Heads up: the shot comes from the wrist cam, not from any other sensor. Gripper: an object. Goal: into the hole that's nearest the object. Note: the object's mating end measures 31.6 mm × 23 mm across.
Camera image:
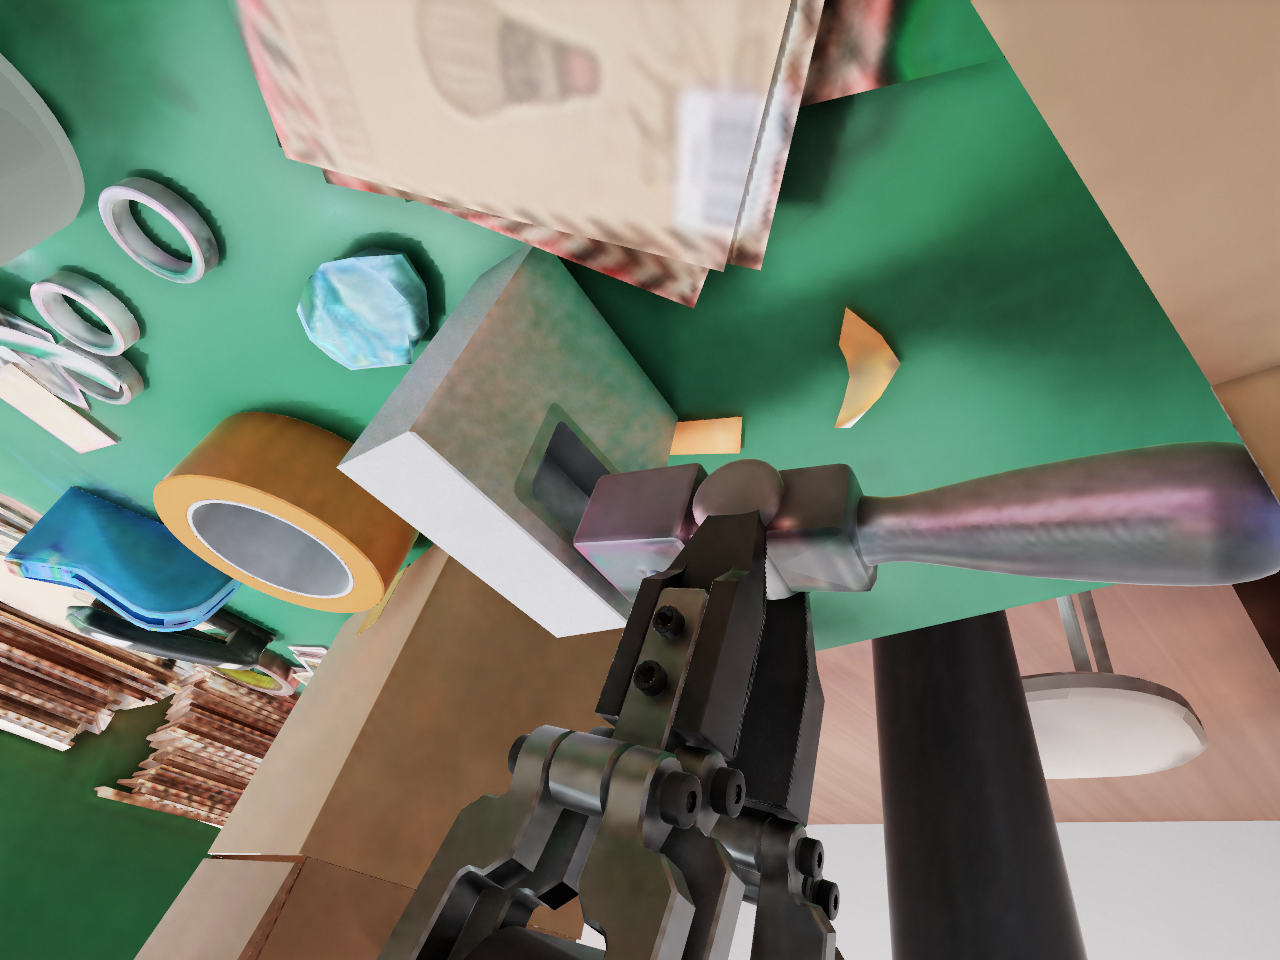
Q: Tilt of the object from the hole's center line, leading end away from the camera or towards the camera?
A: Away

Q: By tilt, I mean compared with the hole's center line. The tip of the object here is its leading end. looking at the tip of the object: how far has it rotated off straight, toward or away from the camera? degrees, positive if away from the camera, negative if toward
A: +2°

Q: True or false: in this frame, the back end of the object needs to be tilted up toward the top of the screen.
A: True

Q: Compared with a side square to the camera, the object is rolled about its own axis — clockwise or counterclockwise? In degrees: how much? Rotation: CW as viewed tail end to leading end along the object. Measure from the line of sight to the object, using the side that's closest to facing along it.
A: Clockwise, 36 deg

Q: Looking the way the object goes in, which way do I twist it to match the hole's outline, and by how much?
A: Clockwise, 2°

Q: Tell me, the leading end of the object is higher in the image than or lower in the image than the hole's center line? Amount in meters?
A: Lower, 0.014 m

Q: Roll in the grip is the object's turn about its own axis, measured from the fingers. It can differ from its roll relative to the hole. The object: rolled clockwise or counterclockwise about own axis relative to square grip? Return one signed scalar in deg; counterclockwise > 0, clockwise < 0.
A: 1
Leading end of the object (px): [614, 541]
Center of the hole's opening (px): [586, 496]
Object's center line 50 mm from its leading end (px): [789, 531]
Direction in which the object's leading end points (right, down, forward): [-0.83, 0.10, 0.55]
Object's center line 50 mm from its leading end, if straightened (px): [784, 497]
